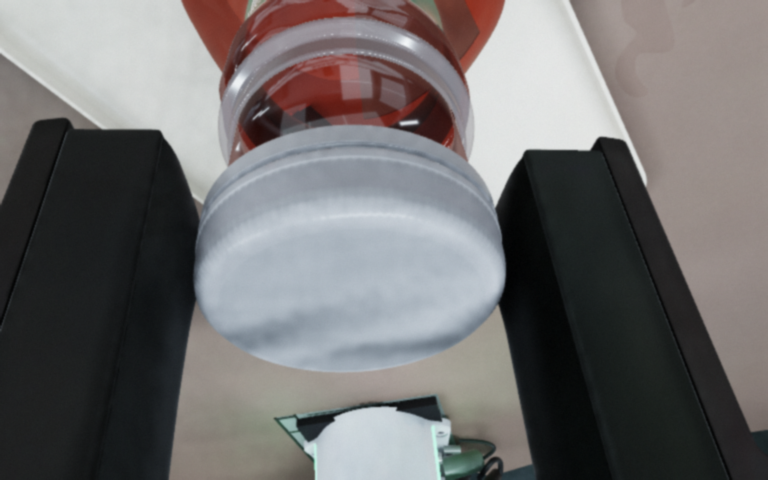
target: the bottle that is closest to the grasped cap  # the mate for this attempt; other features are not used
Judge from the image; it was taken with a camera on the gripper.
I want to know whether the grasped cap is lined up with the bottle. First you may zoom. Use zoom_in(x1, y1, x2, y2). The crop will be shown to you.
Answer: zoom_in(120, 0, 520, 400)
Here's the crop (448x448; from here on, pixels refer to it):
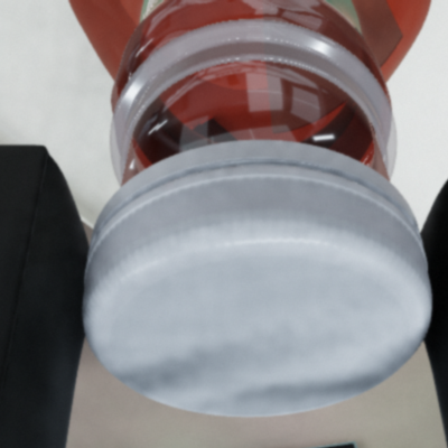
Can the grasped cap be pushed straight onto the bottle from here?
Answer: No. Tilt the grasped cap's rear end 6° nearer to the camera, pivoting on its leading end. Shift the grasped cap 2 mm nearer to the camera. Then slide it straight on.
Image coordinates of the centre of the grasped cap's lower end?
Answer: (258, 266)
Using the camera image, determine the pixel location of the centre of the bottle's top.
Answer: (259, 226)
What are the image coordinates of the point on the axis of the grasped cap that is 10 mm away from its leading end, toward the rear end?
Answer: (261, 334)
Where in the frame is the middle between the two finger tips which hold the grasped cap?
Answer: (257, 184)
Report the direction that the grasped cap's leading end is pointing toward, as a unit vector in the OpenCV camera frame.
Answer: [-0.07, -0.78, 0.62]
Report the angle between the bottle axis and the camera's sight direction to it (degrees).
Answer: 41
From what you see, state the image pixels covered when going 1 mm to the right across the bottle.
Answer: 7.8
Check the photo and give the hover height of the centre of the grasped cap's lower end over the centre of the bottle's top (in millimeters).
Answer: 5
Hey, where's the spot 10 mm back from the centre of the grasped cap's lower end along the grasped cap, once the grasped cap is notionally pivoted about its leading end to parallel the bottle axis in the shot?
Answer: (260, 328)
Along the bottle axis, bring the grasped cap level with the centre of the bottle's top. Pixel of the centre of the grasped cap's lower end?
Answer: (258, 239)
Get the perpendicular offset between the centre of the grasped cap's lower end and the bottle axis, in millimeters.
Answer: 2
